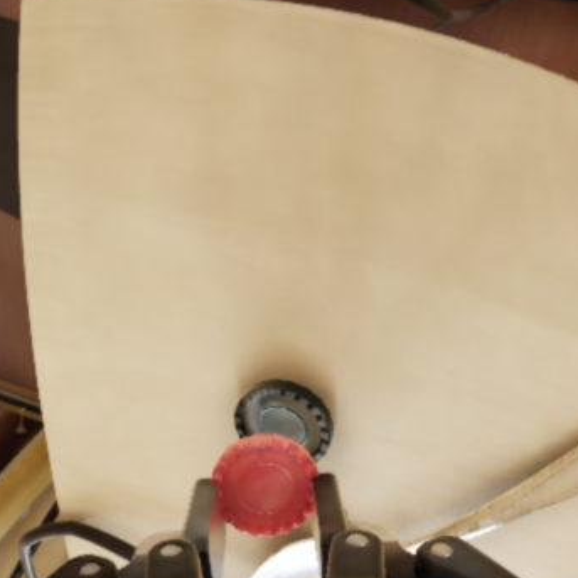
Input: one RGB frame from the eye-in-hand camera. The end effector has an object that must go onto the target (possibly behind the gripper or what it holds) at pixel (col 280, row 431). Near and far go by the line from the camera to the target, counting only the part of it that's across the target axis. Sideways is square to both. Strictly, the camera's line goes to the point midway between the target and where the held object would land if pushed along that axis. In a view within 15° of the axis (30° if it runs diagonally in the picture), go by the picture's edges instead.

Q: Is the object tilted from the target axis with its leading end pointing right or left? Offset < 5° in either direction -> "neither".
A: left
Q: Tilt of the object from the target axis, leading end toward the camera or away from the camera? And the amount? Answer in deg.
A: away, 24°
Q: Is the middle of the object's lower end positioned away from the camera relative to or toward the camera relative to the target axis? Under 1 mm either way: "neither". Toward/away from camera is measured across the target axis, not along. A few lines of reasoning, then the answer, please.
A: Leading end at (265, 482), target at (280, 431)
Gap along the axis ≈ 18.5 mm
Pushed straight on, it lands at (285, 444)
Its miss has a component of 9.7 px away from the camera
Scale that way ≈ 2.35 px/mm
Offset = 9.7 / 2.35 = 4.1 mm
Answer: away
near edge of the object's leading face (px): (285, 435)
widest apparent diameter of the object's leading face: 108 px
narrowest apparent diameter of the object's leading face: 96 px
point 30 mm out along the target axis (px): (245, 494)
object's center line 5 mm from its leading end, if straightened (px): (259, 493)
